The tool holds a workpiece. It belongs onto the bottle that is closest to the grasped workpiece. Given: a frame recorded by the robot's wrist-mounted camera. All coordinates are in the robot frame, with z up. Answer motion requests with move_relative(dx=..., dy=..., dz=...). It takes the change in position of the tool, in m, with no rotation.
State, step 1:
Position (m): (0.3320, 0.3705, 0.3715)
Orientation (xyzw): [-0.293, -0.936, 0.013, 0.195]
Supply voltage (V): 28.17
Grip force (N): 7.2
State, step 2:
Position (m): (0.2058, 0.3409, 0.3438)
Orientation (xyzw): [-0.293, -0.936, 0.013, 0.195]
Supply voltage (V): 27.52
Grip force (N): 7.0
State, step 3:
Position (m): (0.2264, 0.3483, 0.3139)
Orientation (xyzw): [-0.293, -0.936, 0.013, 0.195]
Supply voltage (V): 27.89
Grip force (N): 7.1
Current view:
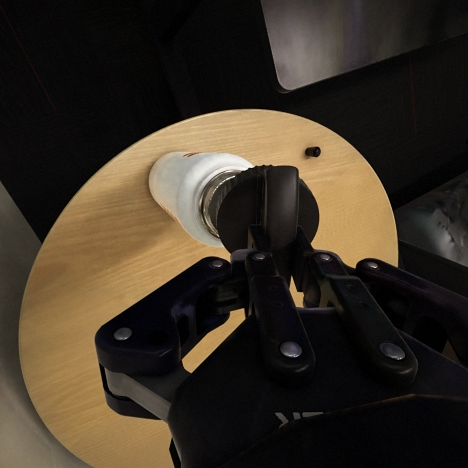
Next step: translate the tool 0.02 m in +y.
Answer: move_relative(dx=0.0000, dy=0.0200, dz=0.0000)

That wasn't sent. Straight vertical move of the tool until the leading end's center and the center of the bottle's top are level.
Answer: move_relative(dx=0.0000, dy=0.0000, dz=-0.0426)

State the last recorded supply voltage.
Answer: 27.89 V

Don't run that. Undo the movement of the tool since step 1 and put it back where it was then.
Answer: move_relative(dx=0.1056, dy=0.0222, dz=0.0576)
